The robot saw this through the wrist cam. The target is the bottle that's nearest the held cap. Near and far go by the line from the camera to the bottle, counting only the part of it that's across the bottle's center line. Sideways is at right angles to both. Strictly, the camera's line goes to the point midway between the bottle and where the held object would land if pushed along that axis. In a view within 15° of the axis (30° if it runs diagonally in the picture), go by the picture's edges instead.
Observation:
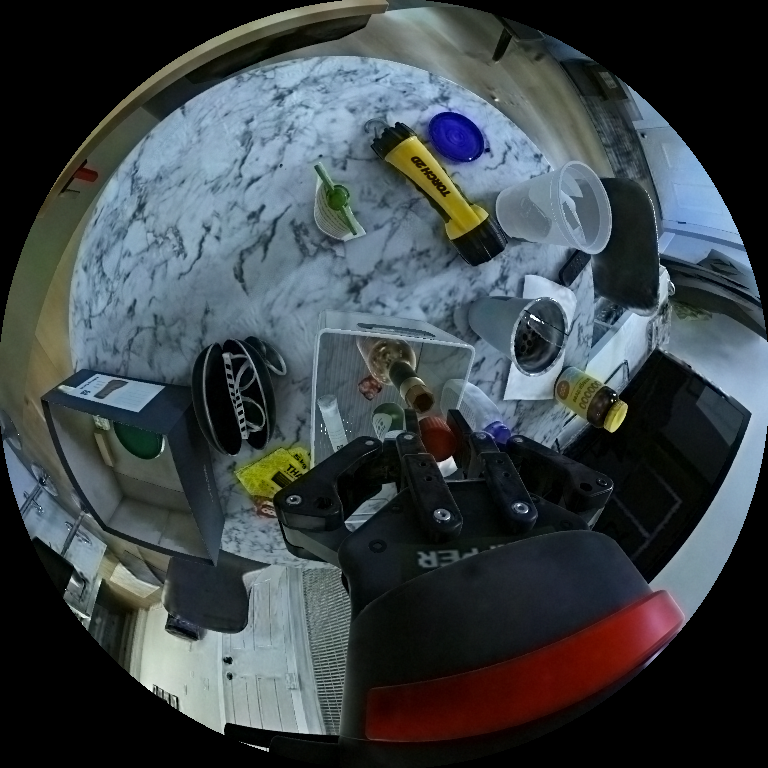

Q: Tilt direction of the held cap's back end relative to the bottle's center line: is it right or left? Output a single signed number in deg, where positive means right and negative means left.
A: -4.4
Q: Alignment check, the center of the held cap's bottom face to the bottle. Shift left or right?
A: Right
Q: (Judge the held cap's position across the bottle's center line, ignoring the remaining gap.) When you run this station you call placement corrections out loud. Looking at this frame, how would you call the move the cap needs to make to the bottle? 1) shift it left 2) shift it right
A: 2
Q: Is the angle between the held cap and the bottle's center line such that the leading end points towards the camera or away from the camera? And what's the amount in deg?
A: Away, 16.2°
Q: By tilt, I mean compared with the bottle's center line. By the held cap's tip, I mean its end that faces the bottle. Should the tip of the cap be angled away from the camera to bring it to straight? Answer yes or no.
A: no
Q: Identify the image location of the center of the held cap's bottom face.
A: (431, 433)
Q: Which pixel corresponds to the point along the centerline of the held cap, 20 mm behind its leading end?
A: (437, 447)
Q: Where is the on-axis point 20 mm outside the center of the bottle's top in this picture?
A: (433, 417)
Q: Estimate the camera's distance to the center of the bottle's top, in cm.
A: 19.4 cm
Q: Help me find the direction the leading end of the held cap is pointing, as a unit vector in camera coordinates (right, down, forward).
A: [-0.01, -0.25, 0.97]
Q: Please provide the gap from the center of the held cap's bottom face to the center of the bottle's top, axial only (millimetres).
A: 32 mm
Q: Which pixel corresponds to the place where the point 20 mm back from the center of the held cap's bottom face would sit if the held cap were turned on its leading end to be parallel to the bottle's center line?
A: (443, 452)
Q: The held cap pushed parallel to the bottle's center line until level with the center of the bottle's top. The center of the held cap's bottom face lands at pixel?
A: (414, 407)
